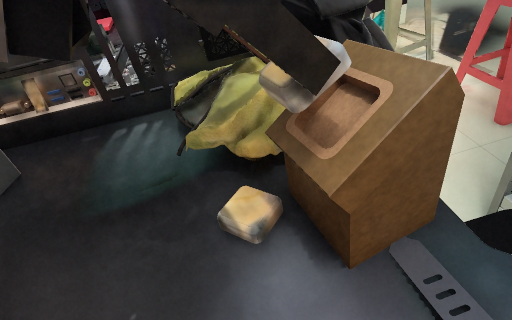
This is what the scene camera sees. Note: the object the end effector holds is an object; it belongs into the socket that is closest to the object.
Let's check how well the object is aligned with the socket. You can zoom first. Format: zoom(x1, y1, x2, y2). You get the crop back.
zoom(260, 0, 450, 190)
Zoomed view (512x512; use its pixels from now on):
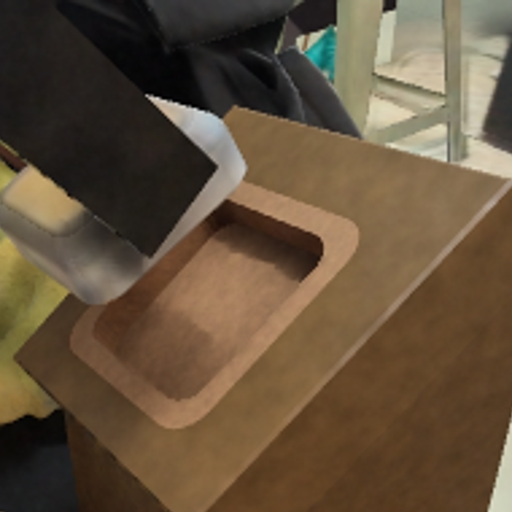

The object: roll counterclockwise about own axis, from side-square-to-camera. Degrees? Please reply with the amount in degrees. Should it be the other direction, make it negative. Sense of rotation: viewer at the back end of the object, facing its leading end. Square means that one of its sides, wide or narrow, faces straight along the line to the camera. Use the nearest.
15

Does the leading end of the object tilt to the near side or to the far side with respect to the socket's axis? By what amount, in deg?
Near side, 1 degree

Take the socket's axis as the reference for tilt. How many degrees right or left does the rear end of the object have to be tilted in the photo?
7° left.

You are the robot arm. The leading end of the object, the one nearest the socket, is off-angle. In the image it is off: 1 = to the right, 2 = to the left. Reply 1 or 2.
2

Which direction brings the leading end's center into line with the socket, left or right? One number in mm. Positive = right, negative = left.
0.2

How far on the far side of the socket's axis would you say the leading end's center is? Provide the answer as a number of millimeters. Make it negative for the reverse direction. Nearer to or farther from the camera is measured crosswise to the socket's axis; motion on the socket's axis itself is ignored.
1.6
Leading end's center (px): (127, 216)
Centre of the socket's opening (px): (197, 292)
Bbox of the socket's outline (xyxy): [84, 191, 337, 411]
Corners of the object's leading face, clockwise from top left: (17, 254), (149, 129), (261, 169), (102, 318)
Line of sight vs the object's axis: 59 degrees
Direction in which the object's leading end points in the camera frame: [0.57, 0.57, 0.59]
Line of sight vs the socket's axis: 51 degrees
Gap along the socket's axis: 21.8 mm
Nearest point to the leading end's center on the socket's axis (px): (131, 218)
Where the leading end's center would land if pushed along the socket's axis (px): (193, 289)
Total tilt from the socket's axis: 7 degrees
